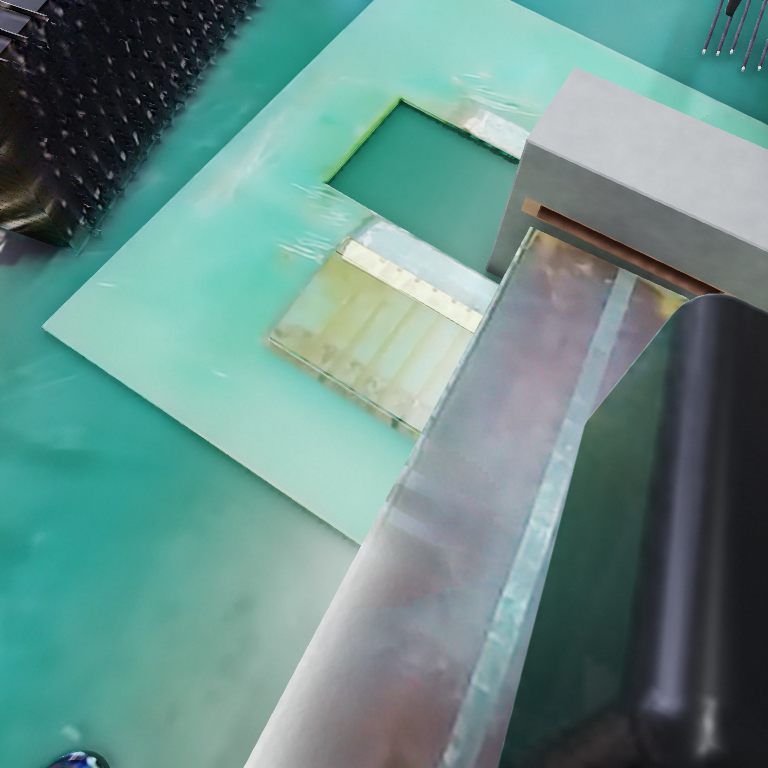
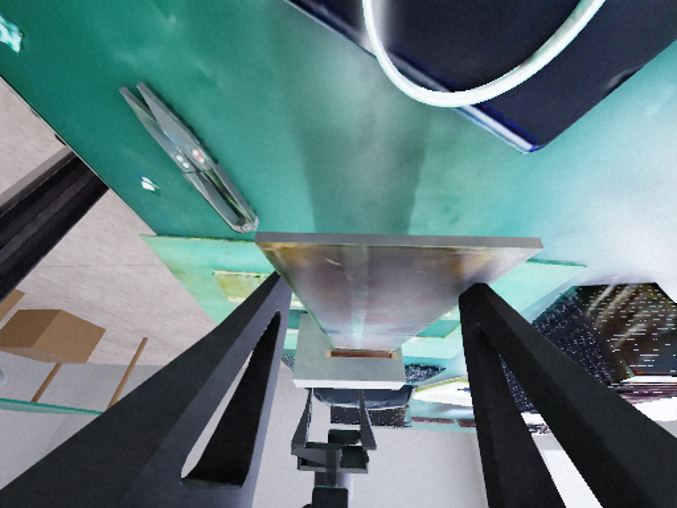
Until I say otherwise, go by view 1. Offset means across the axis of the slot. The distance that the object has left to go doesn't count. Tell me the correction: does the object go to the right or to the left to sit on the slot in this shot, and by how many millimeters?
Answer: To the right, 2.4 millimeters
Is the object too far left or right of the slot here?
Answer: left
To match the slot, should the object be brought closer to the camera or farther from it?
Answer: Closer
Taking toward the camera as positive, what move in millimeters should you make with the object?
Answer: 6.4 mm
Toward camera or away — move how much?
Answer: 6.4 mm toward the camera.
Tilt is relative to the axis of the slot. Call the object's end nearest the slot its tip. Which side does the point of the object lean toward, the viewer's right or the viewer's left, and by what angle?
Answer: The viewer's left, 4.6°
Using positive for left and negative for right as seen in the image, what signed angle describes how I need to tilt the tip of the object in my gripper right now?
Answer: -4.6°
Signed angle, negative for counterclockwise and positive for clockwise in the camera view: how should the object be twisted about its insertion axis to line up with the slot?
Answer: -2.9°
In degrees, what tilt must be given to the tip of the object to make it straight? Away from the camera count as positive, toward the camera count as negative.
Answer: -11.4°
